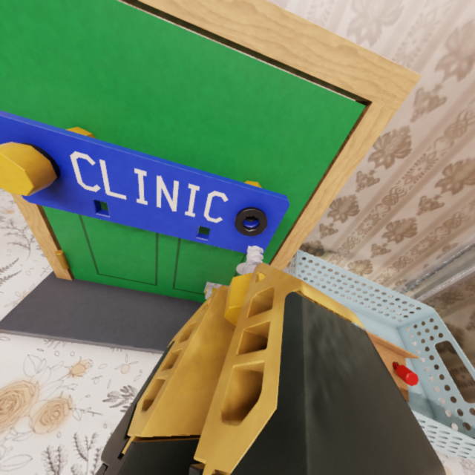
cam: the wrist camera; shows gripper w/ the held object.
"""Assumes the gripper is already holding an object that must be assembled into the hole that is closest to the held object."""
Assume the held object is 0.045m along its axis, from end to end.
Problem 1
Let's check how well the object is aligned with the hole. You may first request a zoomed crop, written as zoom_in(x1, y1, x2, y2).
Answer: zoom_in(210, 190, 310, 290)
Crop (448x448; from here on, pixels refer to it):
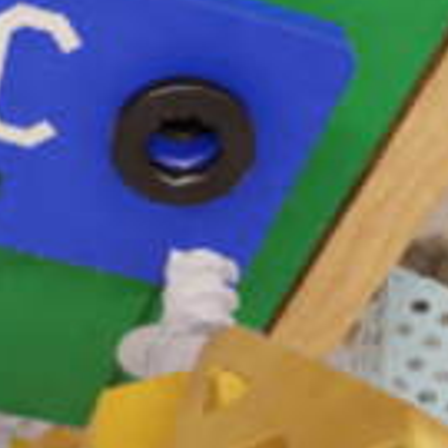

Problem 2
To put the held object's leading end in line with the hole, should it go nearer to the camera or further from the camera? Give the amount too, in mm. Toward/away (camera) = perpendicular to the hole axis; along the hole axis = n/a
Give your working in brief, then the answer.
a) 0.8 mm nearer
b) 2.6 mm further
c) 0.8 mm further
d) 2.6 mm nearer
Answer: Leading end at [202, 262], hole at [183, 150]
Gap along the axis ≈ 24.2 mm
Pushed straight in, it lands at [196, 162]
Its miss has a component of 12.7 px further from the camera
Scale that way ≈ 4.94 px/mm
Offset = 12.7 / 4.94 = 2.6 mm
Answer: d

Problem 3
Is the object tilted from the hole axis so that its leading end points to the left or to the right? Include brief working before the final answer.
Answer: Leading end at [202, 262]
10 mm back along its center line: [199, 316]
If it were straight, that would be at [205, 314]
The difference has a component of 6.3 px to the left
At about 7.53 px/mm, that's 6.3 / 7.53 = 0.8 mm
Its tail end leans asin(0.8 / 10) = 5° that way, so its leading end points to the right
Answer: Right

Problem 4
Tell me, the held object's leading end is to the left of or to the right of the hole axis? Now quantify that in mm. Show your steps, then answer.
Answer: Leading end at [202, 262], hole at [183, 150]
Gap along the axis ≈ 24.2 mm
Pushed straight in, it lands at [196, 162]
Its miss has a component of 12.5 px to the right
Scale that way ≈ 6.09 px/mm
Offset = 12.5 / 6.09 = 2.1 mm
Answer: Right, 2.1 mm

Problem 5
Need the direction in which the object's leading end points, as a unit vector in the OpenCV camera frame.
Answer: [0.11, -0.67, 0.73]
